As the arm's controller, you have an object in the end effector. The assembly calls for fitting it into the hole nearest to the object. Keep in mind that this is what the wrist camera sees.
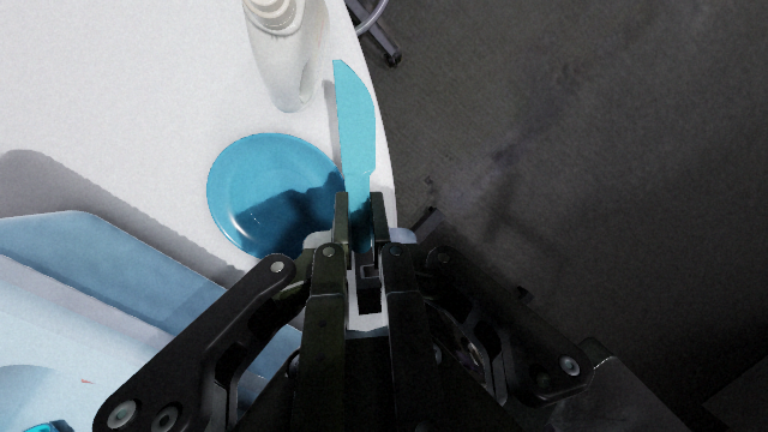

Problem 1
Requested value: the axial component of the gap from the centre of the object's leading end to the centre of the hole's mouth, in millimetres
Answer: 8 mm
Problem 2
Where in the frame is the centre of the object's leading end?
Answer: (360,252)
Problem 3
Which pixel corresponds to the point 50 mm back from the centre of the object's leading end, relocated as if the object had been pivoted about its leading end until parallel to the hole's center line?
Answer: (355,183)
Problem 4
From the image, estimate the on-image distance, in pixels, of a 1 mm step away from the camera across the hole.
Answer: 1.2
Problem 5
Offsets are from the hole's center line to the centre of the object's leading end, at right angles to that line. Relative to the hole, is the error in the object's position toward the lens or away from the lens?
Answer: Away from the lens
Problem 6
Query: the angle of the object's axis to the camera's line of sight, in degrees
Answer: 46 degrees
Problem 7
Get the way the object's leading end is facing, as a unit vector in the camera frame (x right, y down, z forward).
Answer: [-0.01, 0.81, 0.59]
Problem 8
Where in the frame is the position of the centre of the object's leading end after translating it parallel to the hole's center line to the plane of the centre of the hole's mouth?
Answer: (361,260)
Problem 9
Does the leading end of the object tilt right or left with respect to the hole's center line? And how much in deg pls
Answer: left, 1 degree
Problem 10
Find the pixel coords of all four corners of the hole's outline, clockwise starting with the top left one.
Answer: (362,266), (391,263), (394,274), (363,277)
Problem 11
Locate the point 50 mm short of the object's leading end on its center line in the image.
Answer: (357,182)
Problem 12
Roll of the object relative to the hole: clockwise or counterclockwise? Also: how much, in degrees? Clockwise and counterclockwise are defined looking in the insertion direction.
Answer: clockwise, 4 degrees
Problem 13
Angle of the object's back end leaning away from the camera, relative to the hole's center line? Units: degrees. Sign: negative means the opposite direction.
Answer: 2
